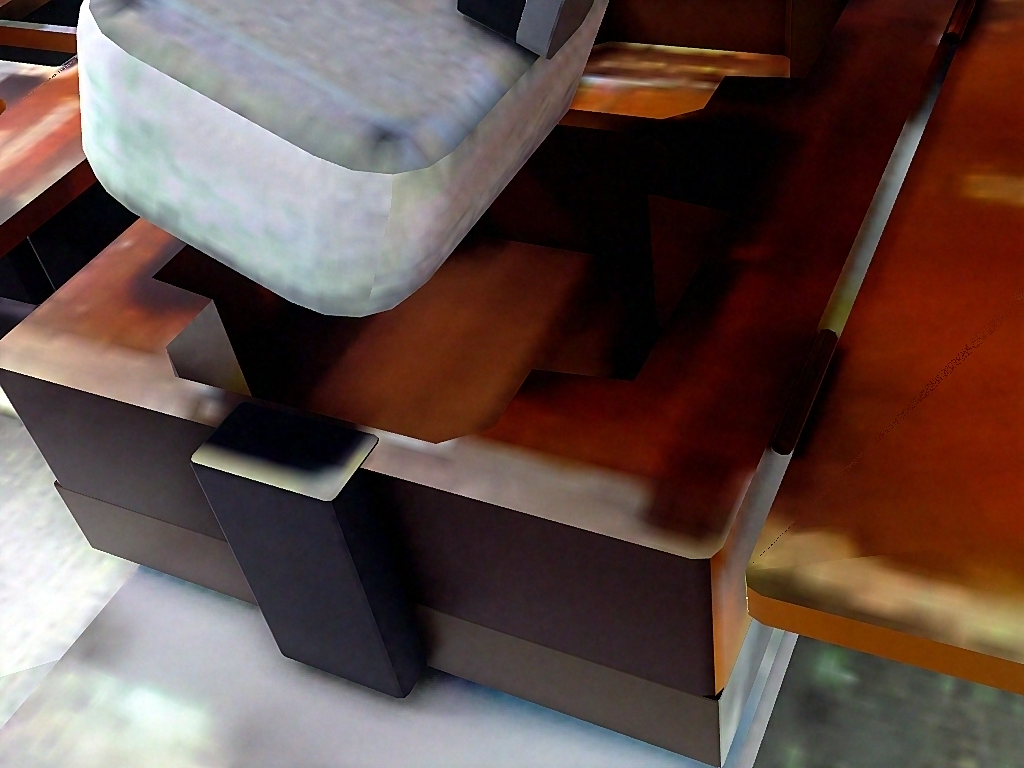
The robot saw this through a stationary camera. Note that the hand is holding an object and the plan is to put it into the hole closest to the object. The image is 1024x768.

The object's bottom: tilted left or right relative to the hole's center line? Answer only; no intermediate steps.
left
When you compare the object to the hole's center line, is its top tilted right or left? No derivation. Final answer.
right
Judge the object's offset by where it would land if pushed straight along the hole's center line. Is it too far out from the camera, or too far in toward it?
Too far out from the camera, 6 mm.
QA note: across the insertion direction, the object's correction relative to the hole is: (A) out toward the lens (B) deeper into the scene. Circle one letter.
A
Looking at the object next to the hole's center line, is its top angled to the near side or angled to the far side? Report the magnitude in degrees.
15° to the near side
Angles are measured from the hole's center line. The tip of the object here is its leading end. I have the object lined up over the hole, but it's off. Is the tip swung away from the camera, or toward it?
Away from the camera.
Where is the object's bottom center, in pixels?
(349, 131)
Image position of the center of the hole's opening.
(433, 244)
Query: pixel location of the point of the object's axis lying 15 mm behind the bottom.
(362, 57)
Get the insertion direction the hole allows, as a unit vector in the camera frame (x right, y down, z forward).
[0.14, 0.73, 0.67]
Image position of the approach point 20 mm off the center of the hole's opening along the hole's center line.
(410, 143)
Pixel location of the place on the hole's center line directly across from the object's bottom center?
(408, 136)
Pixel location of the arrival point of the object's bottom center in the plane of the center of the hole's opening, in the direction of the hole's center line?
(377, 237)
